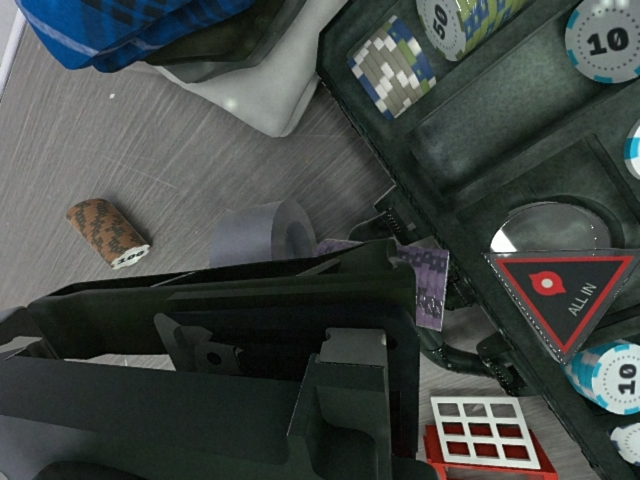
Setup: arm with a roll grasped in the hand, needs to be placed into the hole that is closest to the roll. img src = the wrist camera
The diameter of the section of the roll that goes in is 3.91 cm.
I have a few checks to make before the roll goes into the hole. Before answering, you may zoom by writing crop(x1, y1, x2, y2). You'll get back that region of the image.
crop(230, 150, 450, 370)
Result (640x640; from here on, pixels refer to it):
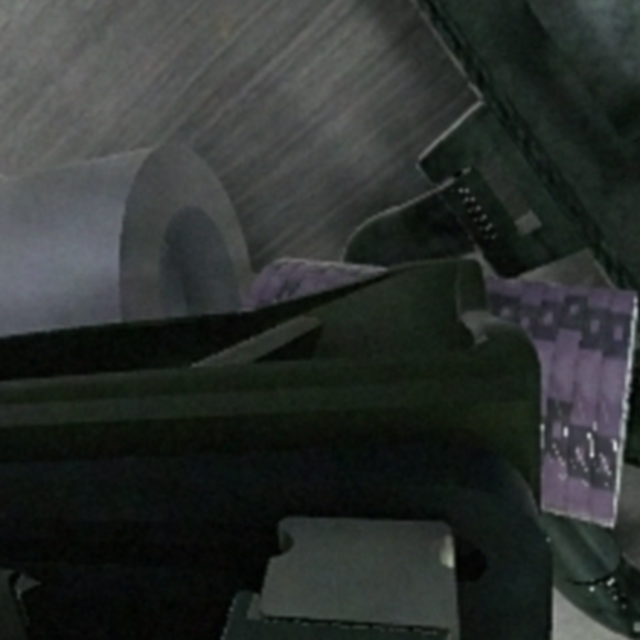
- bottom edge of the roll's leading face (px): [270, 437]
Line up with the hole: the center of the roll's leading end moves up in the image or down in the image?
up
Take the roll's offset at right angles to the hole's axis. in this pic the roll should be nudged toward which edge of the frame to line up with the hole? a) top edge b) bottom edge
a
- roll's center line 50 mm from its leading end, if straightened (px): [522, 323]
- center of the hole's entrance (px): [206, 307]
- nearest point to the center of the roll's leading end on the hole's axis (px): [259, 300]
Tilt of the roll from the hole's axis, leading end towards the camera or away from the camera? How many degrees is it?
away, 11.8°
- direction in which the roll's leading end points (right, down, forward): [-0.86, -0.08, 0.50]
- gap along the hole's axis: 11.8 mm
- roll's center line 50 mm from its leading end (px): [521, 388]
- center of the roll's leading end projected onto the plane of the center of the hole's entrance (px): [227, 353]
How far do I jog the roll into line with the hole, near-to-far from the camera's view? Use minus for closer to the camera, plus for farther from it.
-9.2 mm
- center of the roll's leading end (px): [278, 348]
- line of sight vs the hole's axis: 67.4°
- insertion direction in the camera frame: [-0.94, 0.13, 0.30]
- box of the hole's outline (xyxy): [159, 205, 242, 412]
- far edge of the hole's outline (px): [241, 306]
